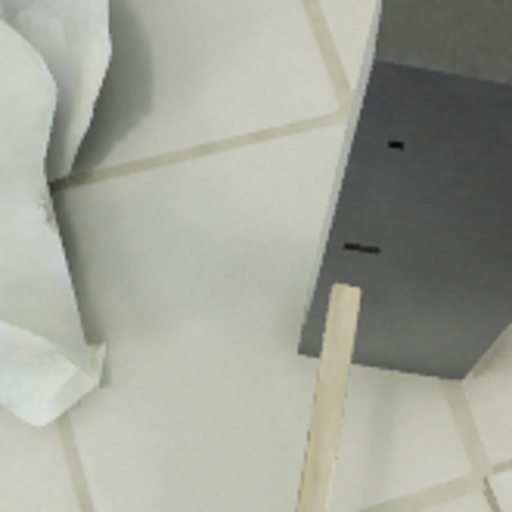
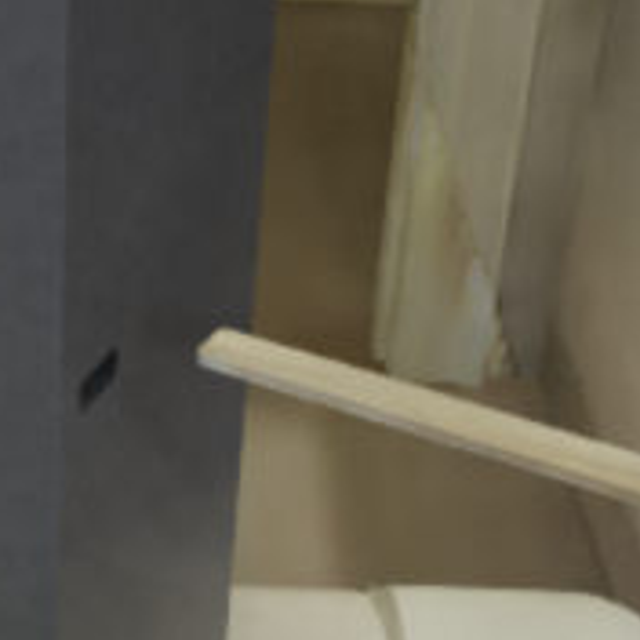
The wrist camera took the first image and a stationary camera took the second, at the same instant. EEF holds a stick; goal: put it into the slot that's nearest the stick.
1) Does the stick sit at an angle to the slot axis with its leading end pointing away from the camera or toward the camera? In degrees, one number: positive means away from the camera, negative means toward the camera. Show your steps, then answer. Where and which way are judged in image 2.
Leading end at (208, 345)
20 mm back along its center line: (449, 426)
If it were straight, that would be at (450, 422)
The difference has a component of 0.1 px toward the camera
At about 2.47 px/mm, that's 0.1 / 2.47 = 0.0 mm
Its back end leans asin(0.0 / 20) = 0° that way
=> 0
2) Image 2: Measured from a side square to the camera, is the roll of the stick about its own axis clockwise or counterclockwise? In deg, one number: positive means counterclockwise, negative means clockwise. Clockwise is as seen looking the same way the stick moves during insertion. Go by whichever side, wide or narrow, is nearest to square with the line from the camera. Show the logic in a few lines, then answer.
Across its leading end, its midline runs from (207, 352) to (209, 337)
Square to the camera, that would run from (205, 352) to (210, 337)
So it's rolled about 31° counterclockwise
=> 31
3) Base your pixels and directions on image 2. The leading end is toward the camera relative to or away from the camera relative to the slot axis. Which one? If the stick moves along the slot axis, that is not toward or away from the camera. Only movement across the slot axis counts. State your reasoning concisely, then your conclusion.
Image 2: leading end at (208, 345), slot at (98, 380)
Image 1: leading end at (346, 286), slot at (361, 248)
Let g be the gap along the axis, d the offset away from image 2's camera, and s the offset downward in image 2
s ≈ -5.6 mm
In image 2 it looks 7.4 mm out along the axis: 0.93 g + 0.37 d + 0.01 s = 7.4
In image 1 it looks -1.5 mm across the axis (right is positive): 0.74 d - 0.67 s = -1.5
Solving: g = 10.8 mm, d = -7.1 mm
=> Toward
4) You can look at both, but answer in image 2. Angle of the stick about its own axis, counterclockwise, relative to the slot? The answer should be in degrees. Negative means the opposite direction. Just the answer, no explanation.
-7
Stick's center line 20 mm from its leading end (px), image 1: (328, 397)
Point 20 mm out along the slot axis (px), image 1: (346, 351)
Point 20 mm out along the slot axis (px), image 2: (315, 454)
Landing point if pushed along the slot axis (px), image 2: (88, 306)
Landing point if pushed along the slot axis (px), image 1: (355, 229)
